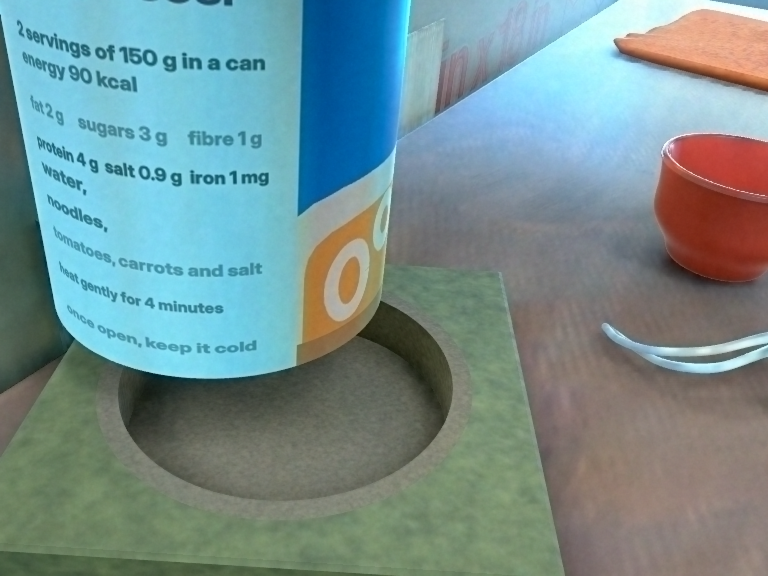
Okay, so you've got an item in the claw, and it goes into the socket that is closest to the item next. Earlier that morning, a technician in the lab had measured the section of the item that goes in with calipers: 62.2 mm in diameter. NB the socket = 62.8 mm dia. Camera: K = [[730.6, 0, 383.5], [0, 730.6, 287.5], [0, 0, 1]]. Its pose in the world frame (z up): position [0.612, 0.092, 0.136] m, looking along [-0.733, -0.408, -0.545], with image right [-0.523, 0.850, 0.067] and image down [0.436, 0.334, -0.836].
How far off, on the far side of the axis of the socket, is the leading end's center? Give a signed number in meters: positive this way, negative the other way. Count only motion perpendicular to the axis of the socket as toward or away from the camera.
+0.0152

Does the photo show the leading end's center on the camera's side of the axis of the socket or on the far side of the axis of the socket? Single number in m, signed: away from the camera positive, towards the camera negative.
+0.0152

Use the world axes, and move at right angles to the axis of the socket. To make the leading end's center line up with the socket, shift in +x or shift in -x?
+x

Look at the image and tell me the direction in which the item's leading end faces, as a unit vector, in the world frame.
[0.02, -0.01, -1.00]

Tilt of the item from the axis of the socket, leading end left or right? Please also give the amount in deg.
left, 1.2°

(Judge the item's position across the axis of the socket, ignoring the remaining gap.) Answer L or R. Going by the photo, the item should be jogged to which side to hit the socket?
R

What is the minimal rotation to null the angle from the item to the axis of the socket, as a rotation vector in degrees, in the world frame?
[1, 1, 0]
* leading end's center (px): (225, 279)
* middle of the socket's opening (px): (290, 371)
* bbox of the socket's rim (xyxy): [118, 283, 452, 500]
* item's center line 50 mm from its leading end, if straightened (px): (208, 17)
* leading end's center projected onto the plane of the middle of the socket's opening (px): (228, 327)
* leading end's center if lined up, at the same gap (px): (290, 321)
